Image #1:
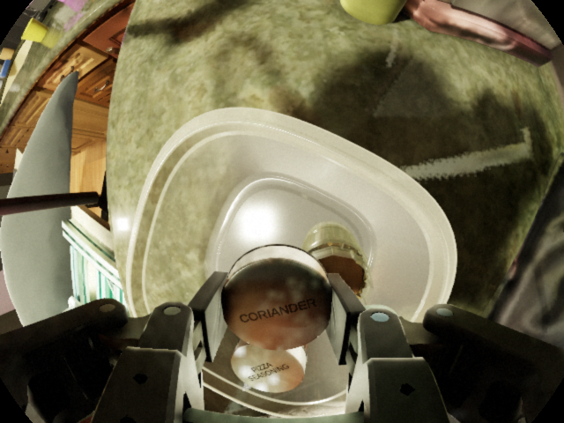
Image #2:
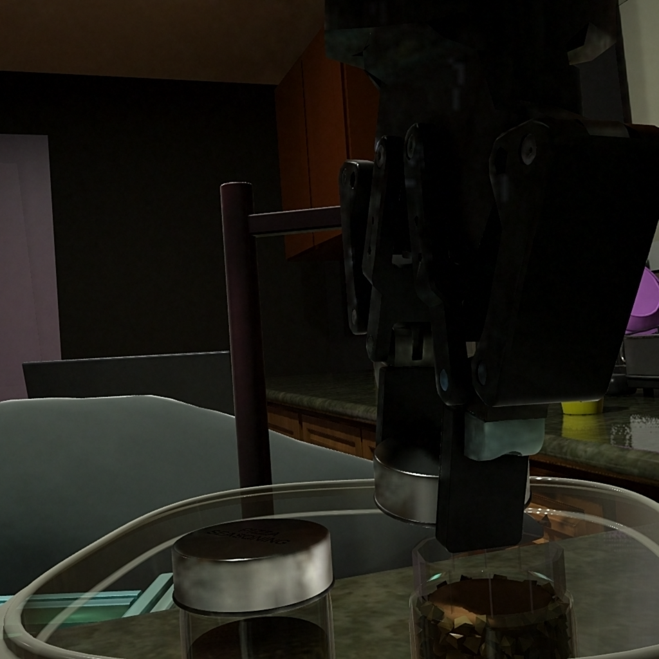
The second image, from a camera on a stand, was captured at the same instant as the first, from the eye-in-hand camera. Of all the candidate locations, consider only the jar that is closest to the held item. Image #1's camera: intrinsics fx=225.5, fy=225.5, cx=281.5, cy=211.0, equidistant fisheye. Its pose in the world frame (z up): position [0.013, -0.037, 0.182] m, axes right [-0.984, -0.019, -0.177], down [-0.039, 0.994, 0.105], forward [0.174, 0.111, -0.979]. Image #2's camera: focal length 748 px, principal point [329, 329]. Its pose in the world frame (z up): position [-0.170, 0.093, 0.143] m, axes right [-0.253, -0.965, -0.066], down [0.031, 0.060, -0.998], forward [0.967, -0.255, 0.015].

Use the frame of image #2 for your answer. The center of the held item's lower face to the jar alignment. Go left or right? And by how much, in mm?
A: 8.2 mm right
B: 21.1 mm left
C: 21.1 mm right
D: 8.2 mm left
A
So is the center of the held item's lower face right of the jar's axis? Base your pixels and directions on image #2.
no
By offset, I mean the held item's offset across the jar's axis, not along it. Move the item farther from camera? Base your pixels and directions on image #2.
No
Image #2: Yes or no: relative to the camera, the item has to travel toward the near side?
Yes
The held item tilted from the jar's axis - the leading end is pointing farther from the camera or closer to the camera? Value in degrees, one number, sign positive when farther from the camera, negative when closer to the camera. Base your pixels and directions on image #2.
+11
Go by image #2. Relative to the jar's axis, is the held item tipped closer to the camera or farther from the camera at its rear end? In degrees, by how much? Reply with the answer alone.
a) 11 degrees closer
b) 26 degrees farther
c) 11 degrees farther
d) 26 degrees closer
a
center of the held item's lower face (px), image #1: [277, 292]
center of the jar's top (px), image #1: [333, 291]
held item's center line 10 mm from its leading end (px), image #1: [277, 304]
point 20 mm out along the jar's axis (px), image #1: [335, 314]
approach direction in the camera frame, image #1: [0.18, -0.11, 0.98]
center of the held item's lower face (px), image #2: [451, 496]
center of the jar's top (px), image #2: [486, 548]
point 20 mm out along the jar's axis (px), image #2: [480, 470]
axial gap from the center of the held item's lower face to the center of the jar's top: 8.7 mm
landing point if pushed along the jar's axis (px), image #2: [453, 526]
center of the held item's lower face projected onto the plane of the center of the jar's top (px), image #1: [281, 284]
